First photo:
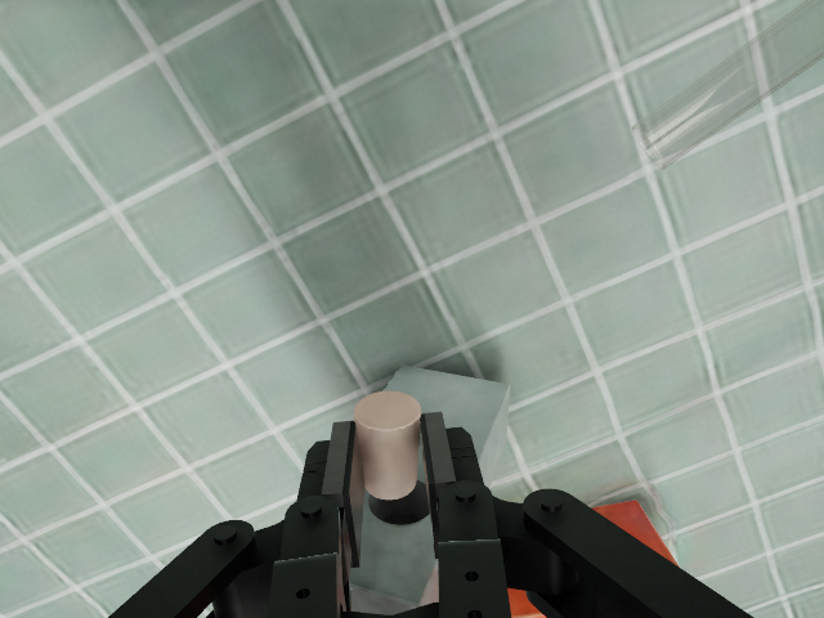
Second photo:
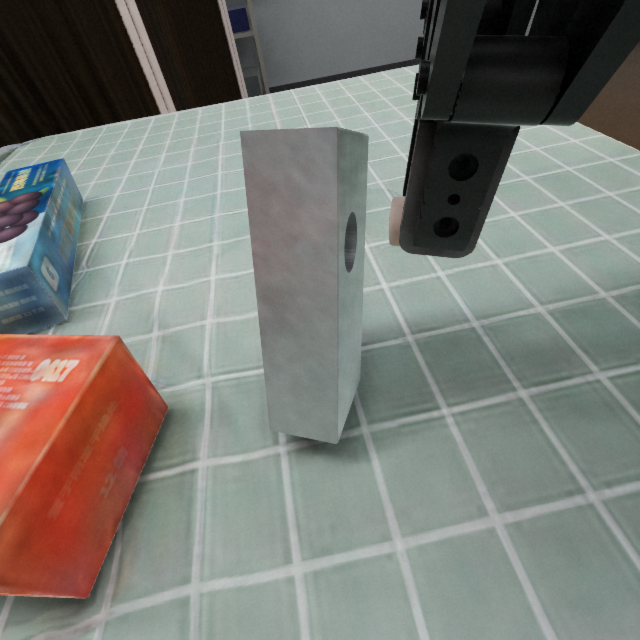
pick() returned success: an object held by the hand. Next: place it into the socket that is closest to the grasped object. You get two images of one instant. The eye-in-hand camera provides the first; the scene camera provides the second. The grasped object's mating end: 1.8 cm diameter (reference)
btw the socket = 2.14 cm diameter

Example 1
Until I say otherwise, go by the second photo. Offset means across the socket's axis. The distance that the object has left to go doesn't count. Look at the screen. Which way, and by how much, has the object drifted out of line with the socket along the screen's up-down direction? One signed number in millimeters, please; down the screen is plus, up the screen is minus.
-8 mm

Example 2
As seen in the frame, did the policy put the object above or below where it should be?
Above

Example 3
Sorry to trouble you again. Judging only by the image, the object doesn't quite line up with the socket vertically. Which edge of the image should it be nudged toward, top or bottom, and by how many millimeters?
Bottom, 8 mm

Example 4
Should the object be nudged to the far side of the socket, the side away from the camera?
Yes

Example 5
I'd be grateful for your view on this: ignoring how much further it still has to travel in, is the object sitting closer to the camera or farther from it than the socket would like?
closer
